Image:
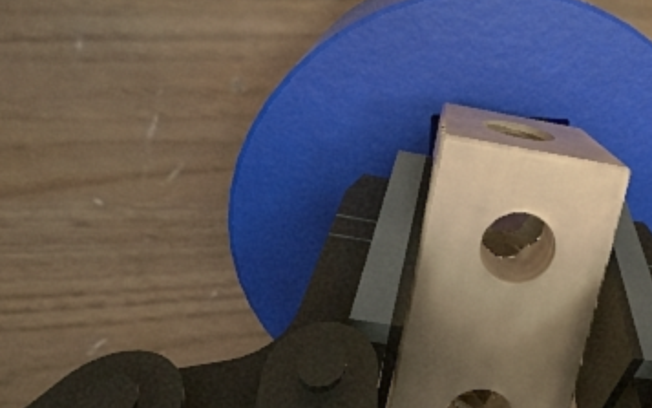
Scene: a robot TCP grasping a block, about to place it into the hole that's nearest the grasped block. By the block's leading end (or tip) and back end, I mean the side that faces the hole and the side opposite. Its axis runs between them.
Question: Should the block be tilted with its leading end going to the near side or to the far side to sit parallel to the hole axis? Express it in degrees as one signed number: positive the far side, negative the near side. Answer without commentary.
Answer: -10
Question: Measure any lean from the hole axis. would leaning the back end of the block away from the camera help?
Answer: yes
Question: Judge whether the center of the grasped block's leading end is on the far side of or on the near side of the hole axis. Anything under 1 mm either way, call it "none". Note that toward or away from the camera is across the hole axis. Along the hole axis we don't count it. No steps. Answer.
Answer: Near side
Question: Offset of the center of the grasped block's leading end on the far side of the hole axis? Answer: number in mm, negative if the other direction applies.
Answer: -7.4
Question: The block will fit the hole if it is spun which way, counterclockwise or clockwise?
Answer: counterclockwise
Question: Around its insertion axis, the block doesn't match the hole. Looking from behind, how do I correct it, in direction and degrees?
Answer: Counter-clockwise by 8°
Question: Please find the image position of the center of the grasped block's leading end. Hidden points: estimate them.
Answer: (484, 252)
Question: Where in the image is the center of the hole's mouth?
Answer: (490, 236)
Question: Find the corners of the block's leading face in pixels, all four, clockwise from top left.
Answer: (443, 101), (582, 128), (520, 387), (390, 371)
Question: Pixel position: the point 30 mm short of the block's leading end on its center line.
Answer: (497, 337)
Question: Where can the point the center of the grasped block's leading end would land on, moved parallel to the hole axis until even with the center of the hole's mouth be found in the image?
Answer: (476, 212)
